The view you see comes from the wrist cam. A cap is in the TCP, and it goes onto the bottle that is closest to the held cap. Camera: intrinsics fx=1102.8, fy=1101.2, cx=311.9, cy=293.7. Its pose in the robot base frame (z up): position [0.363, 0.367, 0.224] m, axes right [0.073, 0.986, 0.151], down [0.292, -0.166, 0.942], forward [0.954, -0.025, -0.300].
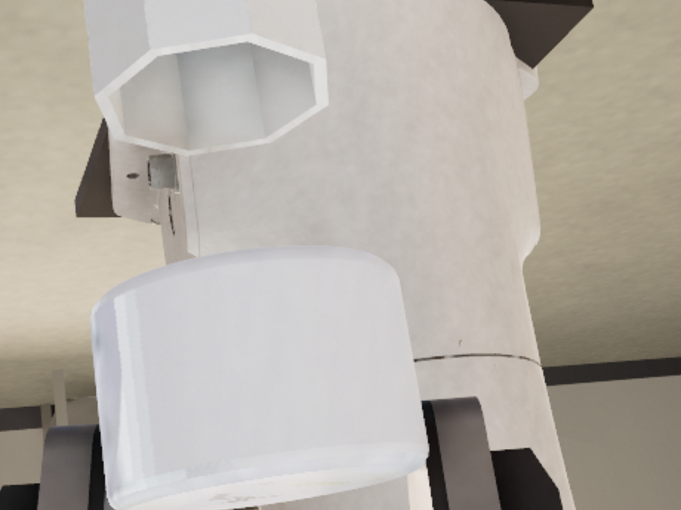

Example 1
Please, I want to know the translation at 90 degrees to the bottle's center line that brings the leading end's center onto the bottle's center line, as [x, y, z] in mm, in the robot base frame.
[0.2, 0.0, 0.0]
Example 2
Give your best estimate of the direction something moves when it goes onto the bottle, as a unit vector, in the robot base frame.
[0.00, 0.00, -1.00]
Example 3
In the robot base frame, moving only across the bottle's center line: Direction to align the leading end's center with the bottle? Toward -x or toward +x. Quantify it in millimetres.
+x, 0.2 mm
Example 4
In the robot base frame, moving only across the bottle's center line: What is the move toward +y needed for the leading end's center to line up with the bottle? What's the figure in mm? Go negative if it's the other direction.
0.0
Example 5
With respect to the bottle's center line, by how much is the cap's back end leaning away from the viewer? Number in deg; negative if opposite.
+3
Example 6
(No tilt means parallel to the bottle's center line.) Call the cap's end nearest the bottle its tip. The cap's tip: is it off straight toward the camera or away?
Toward, by 3°.
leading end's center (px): [244, 291]
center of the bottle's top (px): [218, 101]
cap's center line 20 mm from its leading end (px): [270, 477]
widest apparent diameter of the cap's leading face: 310 px
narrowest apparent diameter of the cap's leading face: 83 px
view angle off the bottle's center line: 62°
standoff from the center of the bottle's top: 23.1 mm
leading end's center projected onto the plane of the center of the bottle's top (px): [217, 101]
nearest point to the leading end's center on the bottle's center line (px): [244, 292]
